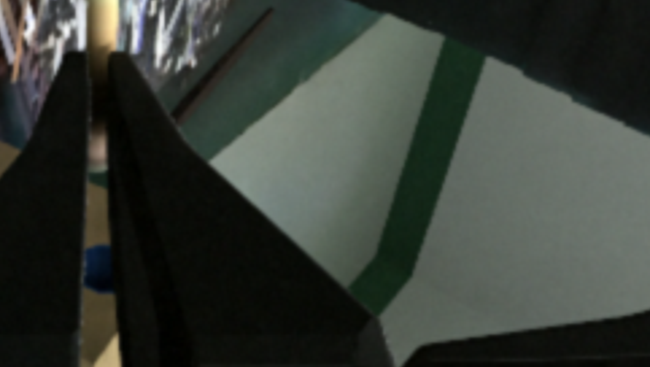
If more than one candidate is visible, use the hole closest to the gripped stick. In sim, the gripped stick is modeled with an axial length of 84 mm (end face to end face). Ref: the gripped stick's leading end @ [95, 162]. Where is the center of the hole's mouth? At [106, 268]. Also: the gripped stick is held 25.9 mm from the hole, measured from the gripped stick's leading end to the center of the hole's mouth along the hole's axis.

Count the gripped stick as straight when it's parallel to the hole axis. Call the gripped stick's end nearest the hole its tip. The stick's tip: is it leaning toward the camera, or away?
toward

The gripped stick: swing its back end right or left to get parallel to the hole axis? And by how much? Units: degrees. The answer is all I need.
0.4 degrees left
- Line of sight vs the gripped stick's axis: 51.0 degrees
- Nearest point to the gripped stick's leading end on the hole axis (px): [110, 162]
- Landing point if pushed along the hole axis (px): [91, 268]
